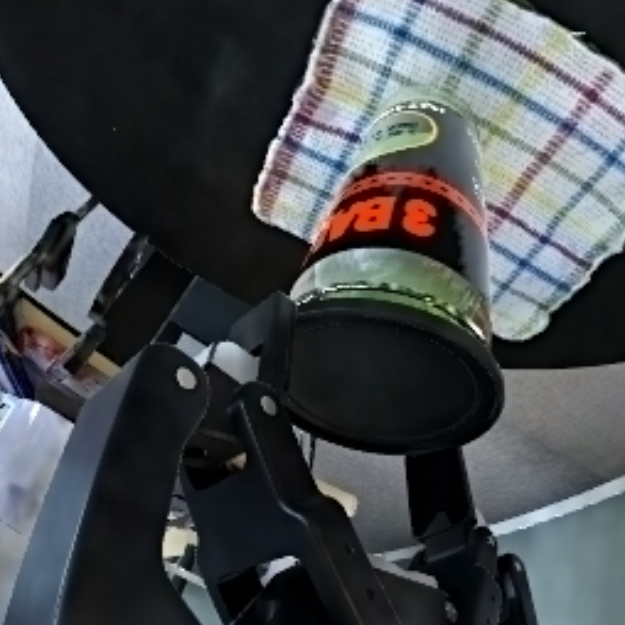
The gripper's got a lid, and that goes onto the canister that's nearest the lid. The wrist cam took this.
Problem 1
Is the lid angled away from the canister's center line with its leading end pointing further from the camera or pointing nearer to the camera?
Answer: nearer
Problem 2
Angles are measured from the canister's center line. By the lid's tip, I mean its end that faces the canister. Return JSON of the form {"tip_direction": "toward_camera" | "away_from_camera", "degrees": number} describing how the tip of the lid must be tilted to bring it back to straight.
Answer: {"tip_direction": "away_from_camera", "degrees": 3}
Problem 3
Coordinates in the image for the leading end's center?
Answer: x=374, y=385
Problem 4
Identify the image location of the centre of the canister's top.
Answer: x=378, y=374
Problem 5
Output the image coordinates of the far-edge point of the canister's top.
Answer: x=365, y=431
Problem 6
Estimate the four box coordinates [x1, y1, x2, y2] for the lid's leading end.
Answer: [252, 294, 504, 444]
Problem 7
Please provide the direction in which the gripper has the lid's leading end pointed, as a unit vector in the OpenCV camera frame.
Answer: [0.20, -0.66, 0.72]
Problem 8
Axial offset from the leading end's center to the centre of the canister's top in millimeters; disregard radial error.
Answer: 5 mm
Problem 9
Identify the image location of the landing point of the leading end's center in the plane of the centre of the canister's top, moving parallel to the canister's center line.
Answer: x=377, y=374
